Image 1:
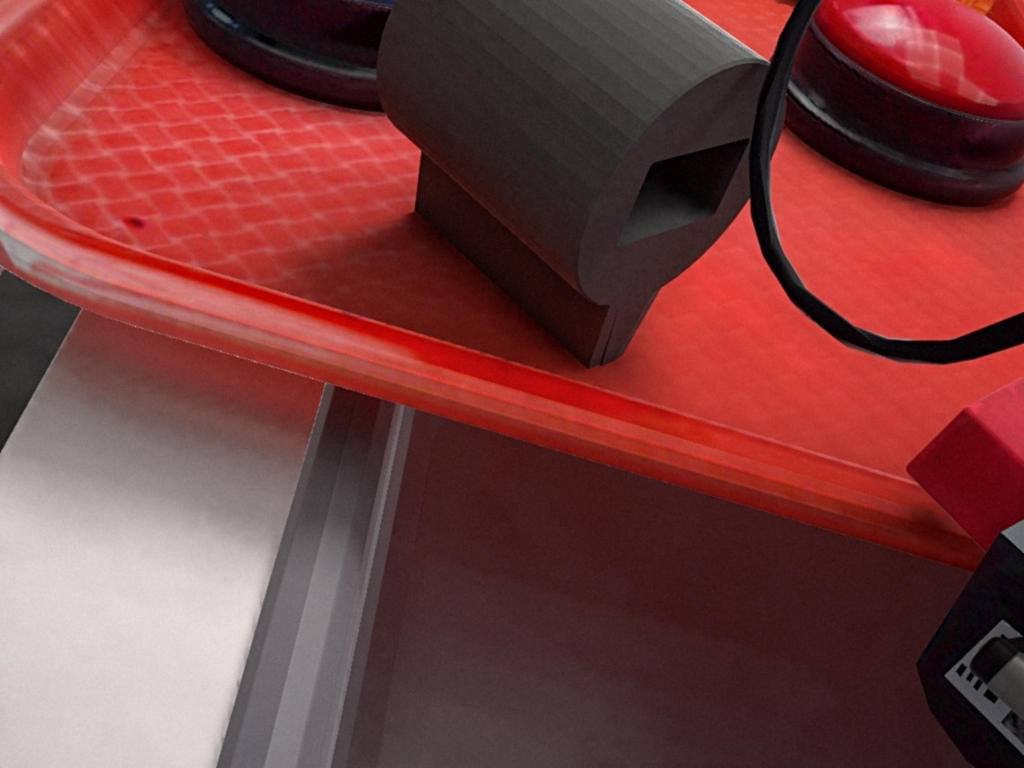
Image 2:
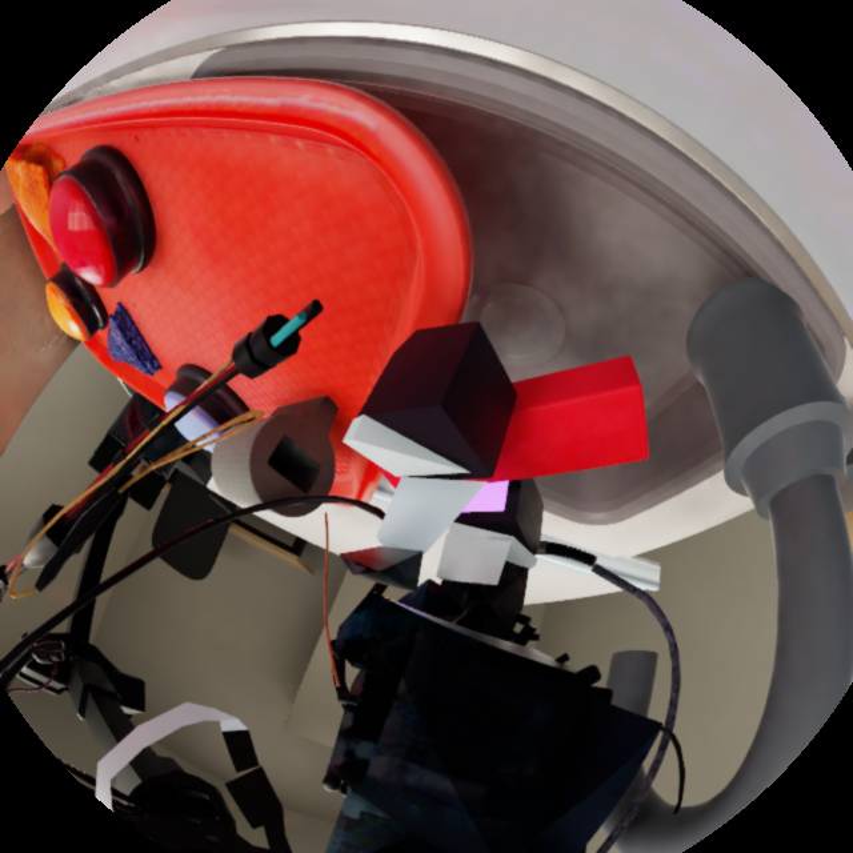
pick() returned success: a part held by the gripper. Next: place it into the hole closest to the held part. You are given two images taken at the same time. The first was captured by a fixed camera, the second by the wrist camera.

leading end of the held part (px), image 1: [964, 420]
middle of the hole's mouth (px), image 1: [685, 191]
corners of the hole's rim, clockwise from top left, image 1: [651, 162], [751, 136], [714, 215], [616, 247]
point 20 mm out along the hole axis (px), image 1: [769, 258]
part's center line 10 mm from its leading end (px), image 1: [1013, 468]
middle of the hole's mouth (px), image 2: [296, 465]
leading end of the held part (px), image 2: [386, 455]
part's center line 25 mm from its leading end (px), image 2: [448, 444]
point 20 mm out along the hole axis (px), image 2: [320, 465]
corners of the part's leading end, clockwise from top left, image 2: [375, 416], [410, 464], [397, 493], [358, 444]
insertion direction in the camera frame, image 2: [-0.81, 0.08, 0.58]
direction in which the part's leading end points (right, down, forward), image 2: [-0.84, 0.18, 0.52]
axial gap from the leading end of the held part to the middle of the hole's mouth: 60.3 mm
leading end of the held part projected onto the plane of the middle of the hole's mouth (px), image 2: [295, 458]
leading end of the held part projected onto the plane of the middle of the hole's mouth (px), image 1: [688, 199]

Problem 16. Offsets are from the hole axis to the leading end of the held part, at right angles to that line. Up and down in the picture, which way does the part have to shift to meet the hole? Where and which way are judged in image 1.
Up

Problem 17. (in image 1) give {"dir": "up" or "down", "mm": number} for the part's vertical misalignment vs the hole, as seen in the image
{"dir": "down", "mm": 0.8}

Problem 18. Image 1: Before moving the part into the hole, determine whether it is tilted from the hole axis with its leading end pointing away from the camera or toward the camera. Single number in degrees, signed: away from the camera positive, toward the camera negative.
-4

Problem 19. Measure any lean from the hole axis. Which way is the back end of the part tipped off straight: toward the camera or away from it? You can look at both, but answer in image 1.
The back end is tipped away from the camera.

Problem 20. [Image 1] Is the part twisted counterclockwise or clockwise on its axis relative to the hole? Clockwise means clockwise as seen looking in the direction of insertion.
clockwise

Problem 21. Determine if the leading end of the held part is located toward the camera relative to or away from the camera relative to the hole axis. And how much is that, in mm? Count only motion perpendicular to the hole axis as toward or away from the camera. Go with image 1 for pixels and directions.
3.0 mm away

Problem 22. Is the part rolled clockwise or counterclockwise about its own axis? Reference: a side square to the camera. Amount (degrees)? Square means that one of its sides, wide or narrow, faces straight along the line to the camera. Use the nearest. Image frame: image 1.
24 deg counterclockwise
